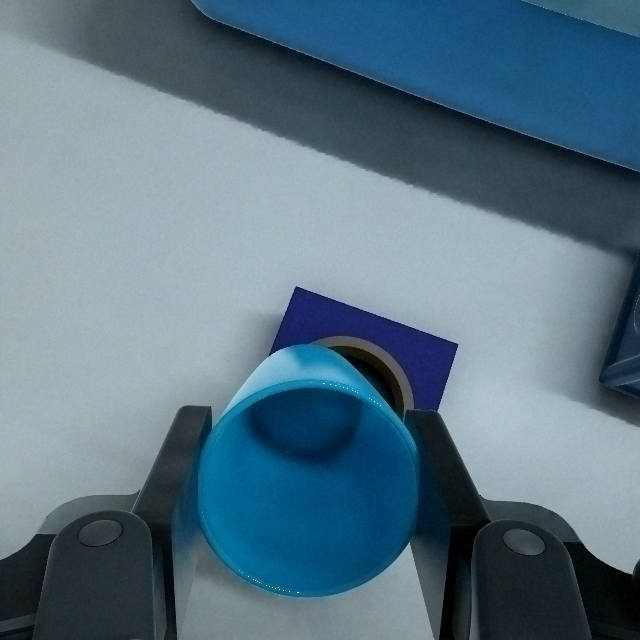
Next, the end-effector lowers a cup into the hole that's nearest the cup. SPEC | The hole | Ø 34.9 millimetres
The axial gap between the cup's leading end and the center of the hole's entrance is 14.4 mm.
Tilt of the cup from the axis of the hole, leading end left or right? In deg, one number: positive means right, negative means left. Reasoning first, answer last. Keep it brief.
Leading end at (305, 401)
50 mm back along its center line: (309, 484)
If it were straight, that would be at (306, 372)
The difference has a component of 4.0 px right
At about 5.6 px/mm, that's 4.0 / 5.6 = 0.7 mm
Its rear end leans asin(0.7 / 50) = 1° that way, so its leading end points left
Answer: -1

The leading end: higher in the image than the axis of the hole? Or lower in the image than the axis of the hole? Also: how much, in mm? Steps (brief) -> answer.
Leading end at (305, 401), hole at (342, 406)
Gap along the axis ≈ 14.4 mm
Pushed straight in, it lands at (305, 407)
Its miss has a component of 0.8 px down in the image
Scale that way ≈ 3.57 px/mm
Offset = 0.8 / 3.57 = 0.2 mm
Answer: 0.2 mm lower

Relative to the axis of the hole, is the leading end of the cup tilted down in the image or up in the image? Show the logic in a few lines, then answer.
Leading end at (305, 401)
50 mm back along its center line: (309, 484)
If it were straight, that would be at (306, 372)
The difference has a component of 111.2 px down in the image
At about 5.67 px/mm, that's 111.2 / 5.67 = 19.6 mm
Its rear end leans asin(19.6 / 50) = 23° that way, so its leading end points up in the image
Answer: up
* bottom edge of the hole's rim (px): (342, 470)
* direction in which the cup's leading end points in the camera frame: [-0.04, -0.16, 0.99]
